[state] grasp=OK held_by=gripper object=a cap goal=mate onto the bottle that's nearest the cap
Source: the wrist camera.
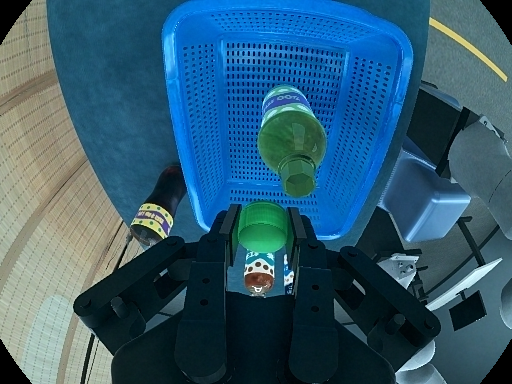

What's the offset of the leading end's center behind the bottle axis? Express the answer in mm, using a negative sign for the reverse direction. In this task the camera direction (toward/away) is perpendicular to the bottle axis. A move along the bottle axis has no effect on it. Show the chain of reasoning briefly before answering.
Leading end at (263, 217), bottle at (299, 185)
Gap along the axis ≈ 24.0 mm
Pushed straight on, it lands at (264, 192)
Its miss has a component of 5.7 px away from the viewer
Scale that way ≈ 1.05 px/mm
Offset = 5.7 / 1.05 = 5.4 mm
So: +5.4
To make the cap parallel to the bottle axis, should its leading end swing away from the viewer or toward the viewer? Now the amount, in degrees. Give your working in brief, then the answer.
Leading end at (263, 217)
10 mm back along its center line: (262, 229)
If it were straight, that would be at (263, 230)
The difference has a component of 0.6 px toward the viewer
At about 1.0 px/mm, that's 0.6 / 1.0 = 0.6 mm
Its back end leans asin(0.6 / 10) = 3° that way, so its leading end points away from the viewer
So: Toward, 3°
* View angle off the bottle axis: 40°
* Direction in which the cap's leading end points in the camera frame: [0.07, -0.62, 0.78]
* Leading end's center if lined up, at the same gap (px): (302, 210)
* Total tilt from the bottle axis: 4°
